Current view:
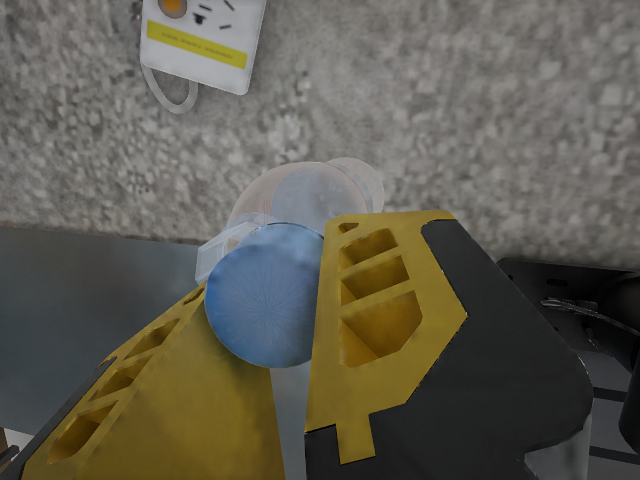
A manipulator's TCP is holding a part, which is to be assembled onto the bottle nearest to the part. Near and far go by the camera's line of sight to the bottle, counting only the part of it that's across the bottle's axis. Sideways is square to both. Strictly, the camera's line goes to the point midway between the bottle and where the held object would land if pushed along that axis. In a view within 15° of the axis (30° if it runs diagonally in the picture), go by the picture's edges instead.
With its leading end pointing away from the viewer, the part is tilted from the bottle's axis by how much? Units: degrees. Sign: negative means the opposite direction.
1
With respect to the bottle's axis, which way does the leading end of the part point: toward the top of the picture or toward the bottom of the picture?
up
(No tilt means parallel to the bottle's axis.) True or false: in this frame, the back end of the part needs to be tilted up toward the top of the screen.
True
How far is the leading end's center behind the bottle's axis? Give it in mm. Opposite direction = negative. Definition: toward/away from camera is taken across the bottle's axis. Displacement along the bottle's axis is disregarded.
-15
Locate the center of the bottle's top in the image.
(233, 275)
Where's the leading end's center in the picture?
(288, 278)
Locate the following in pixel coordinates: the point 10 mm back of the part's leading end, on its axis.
(278, 294)
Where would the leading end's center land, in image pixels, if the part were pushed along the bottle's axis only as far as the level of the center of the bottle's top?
(292, 273)
